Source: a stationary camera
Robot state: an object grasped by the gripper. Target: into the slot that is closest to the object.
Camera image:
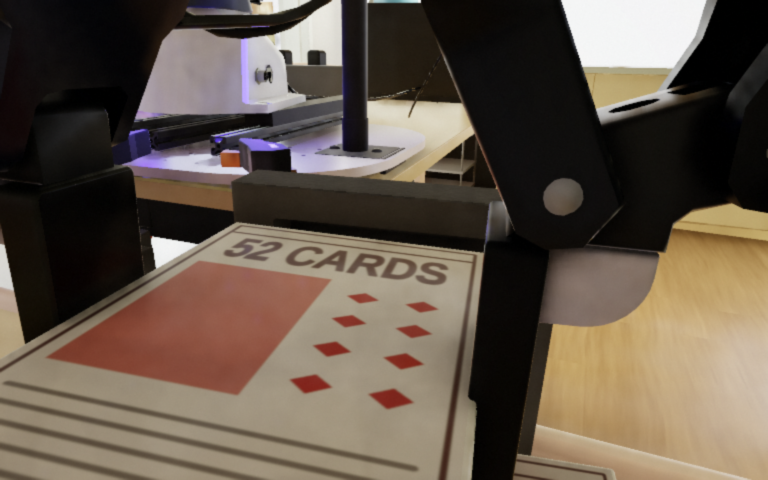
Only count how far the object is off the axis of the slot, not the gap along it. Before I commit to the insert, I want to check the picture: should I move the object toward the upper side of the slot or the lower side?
Move it toward the lower side in the picture.
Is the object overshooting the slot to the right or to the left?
left
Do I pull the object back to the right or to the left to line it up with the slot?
right
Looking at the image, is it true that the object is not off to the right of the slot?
Yes
